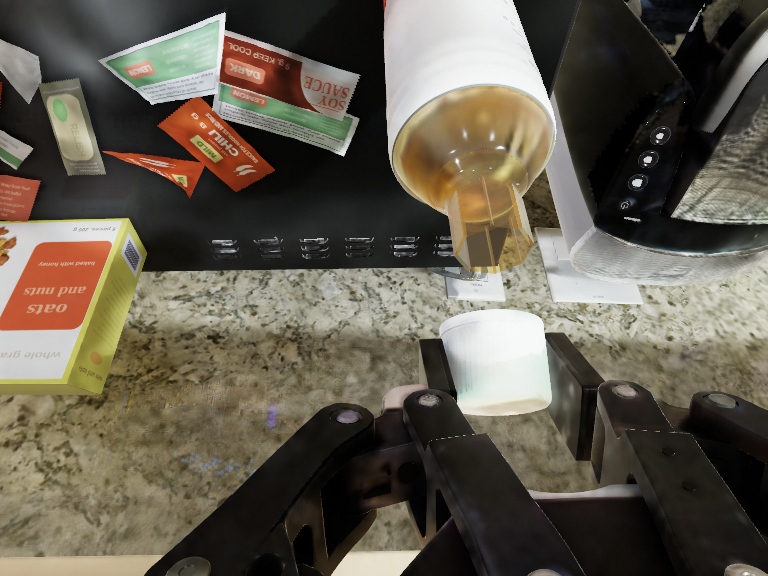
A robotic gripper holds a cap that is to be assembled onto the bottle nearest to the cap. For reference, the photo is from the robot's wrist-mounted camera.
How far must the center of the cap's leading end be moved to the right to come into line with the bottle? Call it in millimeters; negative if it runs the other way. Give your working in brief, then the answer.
Leading end at x=490, y=327, bottle at x=493, y=250
Gap along the axis ≈ 28.4 mm
Pushed straight on, it lands at x=477, y=257
Its miss has a component of 17.3 px to the left
Scale that way ≈ 2.99 px/mm
Offset = 17.3 / 2.99 = 5.8 mm
Answer: 5.8
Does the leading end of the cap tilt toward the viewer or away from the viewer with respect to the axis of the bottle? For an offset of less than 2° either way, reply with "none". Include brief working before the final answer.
If it were straight, the cap would be seen about 59° from end-on
It's seen about 70° from end-on
Its back end leans 70 - 59 = 11° away from the viewer, so its leading end points toward the viewer
Answer: Toward
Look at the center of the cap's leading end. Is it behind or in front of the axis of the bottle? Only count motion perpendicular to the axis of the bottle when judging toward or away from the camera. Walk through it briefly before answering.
Leading end at x=490, y=327, bottle at x=493, y=250
Gap along the axis ≈ 28.4 mm
Pushed straight on, it lands at x=477, y=257
Its miss has a component of 3.4 px away from the viewer
Scale that way ≈ 1.84 px/mm
Offset = 3.4 / 1.84 = 1.8 mm
Answer: Behind
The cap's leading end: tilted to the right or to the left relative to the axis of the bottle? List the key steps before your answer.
Leading end at x=490, y=327
20 mm back along its center line: x=494, y=390
If it were straight, that would be at x=500, y=385
The difference has a component of 7.8 px to the left
At about 3.48 px/mm, that's 7.8 / 3.48 = 2.2 mm
Its back end leans asin(2.2 / 20) = 6° that way, so its leading end points to the right
Answer: Right
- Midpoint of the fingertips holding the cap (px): x=487, y=363
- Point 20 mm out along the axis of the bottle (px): x=503, y=298
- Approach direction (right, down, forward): [-0.04, -0.80, 0.60]
